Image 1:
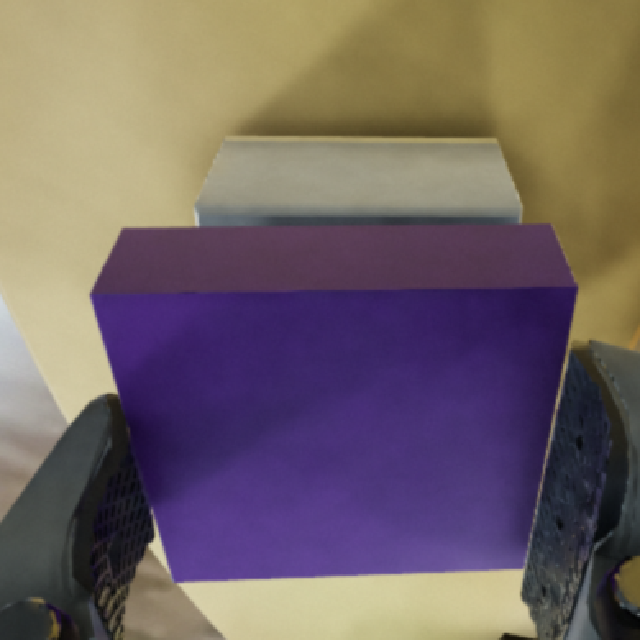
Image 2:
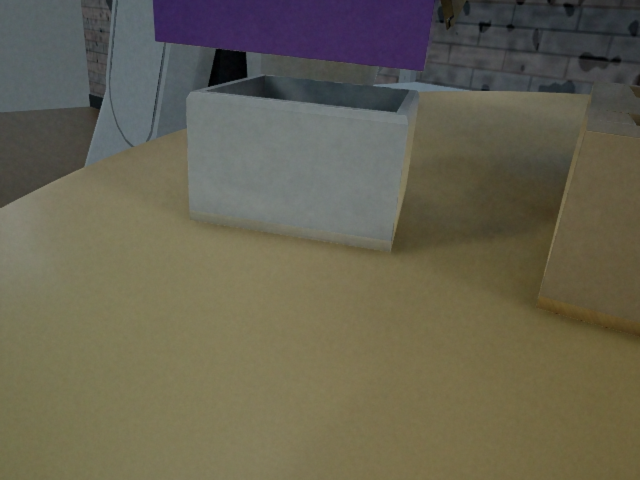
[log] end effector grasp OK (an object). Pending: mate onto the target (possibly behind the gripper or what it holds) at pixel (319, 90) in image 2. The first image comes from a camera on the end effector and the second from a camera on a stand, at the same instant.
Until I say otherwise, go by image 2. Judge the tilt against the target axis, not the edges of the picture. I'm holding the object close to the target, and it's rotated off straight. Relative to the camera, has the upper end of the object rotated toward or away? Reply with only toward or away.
toward
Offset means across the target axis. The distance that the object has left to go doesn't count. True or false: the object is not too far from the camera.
False
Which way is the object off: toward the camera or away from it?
Away from the camera, 1.4 mm.
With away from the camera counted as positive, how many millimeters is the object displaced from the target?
1.4 mm
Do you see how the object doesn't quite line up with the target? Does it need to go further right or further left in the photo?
It needs to go further right.
